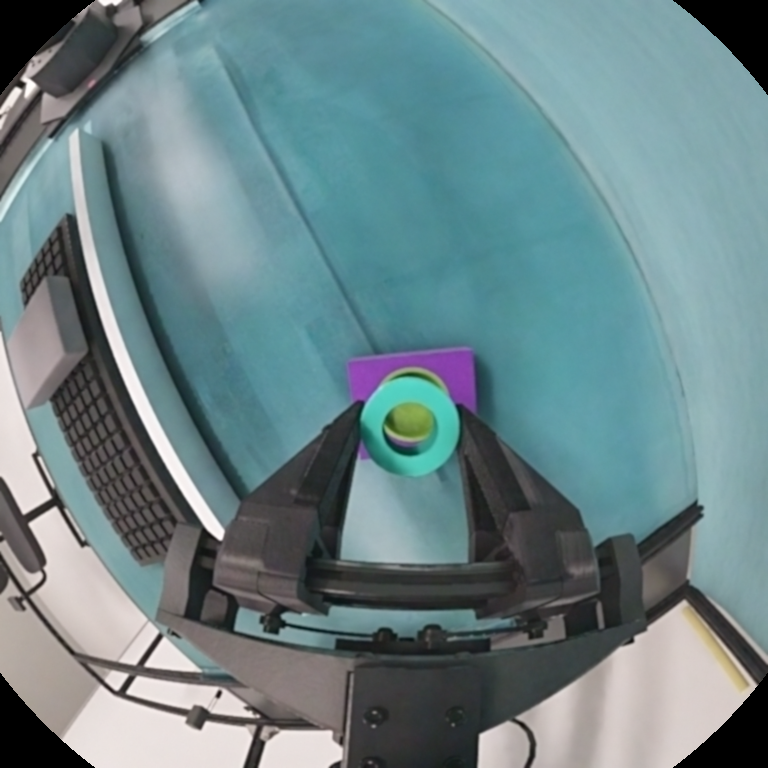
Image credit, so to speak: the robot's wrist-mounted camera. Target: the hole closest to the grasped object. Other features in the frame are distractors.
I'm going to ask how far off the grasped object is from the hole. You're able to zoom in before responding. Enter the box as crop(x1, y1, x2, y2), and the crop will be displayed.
crop(320, 300, 500, 480)
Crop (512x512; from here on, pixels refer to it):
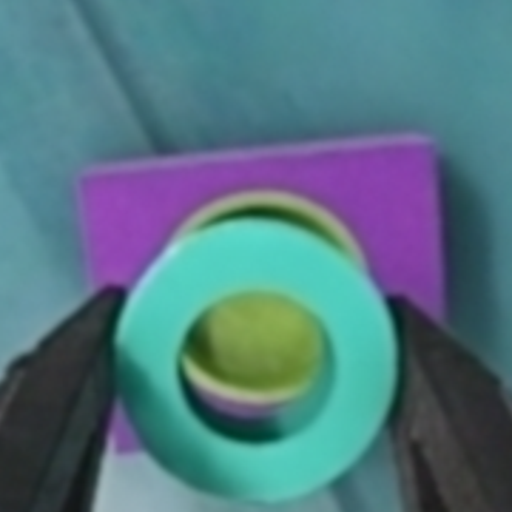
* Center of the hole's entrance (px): [262, 300]
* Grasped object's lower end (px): [251, 346]
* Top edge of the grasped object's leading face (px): [253, 219]
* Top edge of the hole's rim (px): [263, 204]
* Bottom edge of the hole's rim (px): [260, 391]
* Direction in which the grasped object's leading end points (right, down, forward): [0.04, -0.06, 1.00]
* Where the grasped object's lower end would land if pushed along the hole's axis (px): [244, 275]

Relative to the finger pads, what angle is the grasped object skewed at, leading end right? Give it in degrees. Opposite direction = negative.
0

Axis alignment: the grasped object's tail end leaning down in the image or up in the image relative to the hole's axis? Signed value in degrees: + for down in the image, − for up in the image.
-7

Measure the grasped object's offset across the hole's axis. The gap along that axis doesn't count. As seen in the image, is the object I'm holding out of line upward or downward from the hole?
upward

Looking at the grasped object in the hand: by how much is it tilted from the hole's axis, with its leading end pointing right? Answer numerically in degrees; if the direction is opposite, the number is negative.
0
